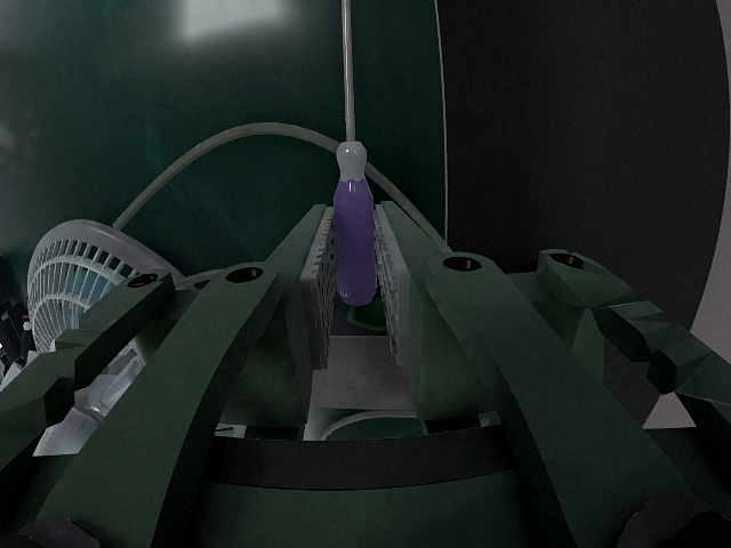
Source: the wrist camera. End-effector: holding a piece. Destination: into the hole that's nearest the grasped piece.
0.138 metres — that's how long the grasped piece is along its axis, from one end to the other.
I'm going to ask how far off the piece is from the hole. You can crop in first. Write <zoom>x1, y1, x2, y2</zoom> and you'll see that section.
<zoom>230, 160, 430, 360</zoom>
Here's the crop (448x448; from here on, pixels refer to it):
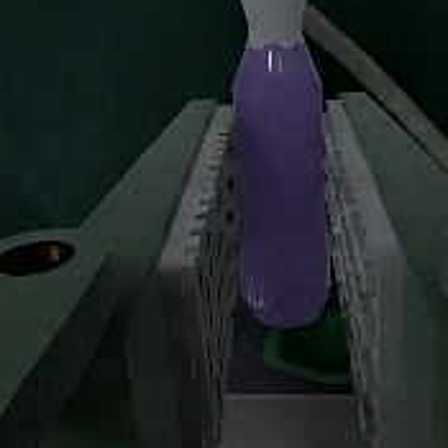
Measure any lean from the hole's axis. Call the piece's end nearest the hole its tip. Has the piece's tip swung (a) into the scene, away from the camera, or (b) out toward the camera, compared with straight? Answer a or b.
b
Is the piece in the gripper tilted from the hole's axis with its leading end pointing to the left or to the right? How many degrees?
left, 1°
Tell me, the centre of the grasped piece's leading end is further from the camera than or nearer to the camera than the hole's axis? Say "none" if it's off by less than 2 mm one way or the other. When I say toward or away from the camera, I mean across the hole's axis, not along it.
further
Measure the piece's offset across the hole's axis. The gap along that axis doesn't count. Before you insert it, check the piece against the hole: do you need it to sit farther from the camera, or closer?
Closer
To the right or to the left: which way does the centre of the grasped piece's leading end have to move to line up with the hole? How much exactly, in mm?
right, 8.4 mm
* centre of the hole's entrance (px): (338, 341)
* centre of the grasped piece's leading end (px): (288, 317)
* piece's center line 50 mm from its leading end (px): (275, 31)
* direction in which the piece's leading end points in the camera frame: [0.04, 0.96, 0.28]
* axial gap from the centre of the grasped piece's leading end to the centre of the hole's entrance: 0.8 mm
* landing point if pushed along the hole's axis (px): (288, 321)
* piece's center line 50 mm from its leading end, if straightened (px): (270, 33)
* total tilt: 6°
